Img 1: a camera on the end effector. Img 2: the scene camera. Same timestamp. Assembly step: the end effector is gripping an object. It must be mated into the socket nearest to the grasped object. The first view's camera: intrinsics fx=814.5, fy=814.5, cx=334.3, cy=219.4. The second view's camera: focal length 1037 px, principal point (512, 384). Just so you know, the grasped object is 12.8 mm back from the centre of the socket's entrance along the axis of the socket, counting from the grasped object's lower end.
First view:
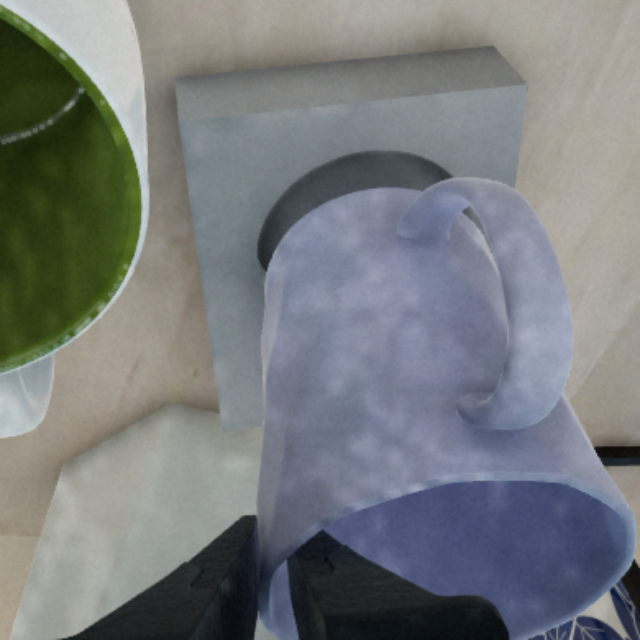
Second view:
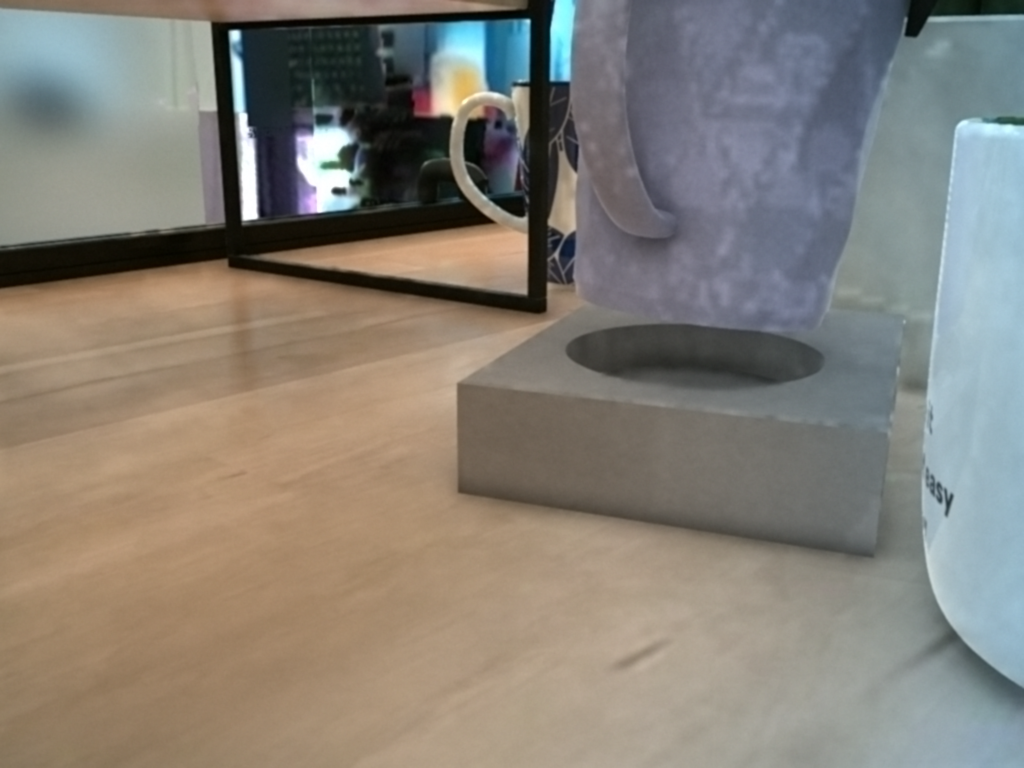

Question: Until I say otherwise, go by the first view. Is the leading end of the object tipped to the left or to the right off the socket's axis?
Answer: Right
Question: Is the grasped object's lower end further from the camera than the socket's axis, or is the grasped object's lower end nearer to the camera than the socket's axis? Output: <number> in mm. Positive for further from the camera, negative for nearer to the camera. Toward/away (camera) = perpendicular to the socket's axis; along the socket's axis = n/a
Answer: 0.8
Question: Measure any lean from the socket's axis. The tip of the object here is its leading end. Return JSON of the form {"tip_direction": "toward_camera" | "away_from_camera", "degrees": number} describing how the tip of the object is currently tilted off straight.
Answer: {"tip_direction": "toward_camera", "degrees": 4}
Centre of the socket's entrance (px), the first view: (367, 246)
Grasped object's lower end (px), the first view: (375, 273)
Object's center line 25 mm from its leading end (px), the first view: (389, 331)
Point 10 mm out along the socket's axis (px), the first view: (374, 265)
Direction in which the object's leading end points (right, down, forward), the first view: [-0.12, -0.64, 0.76]
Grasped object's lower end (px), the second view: (696, 307)
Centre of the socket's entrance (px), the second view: (692, 351)
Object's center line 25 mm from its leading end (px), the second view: (709, 217)
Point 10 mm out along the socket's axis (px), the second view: (694, 317)
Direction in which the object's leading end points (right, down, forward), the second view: [-0.11, 0.97, 0.22]
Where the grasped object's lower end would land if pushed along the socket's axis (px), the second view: (694, 351)
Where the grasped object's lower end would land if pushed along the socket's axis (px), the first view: (366, 249)
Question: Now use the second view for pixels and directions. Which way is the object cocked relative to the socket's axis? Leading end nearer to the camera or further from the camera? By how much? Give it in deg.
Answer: 4 deg nearer
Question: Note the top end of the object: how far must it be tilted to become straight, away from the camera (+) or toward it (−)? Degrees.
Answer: -4°
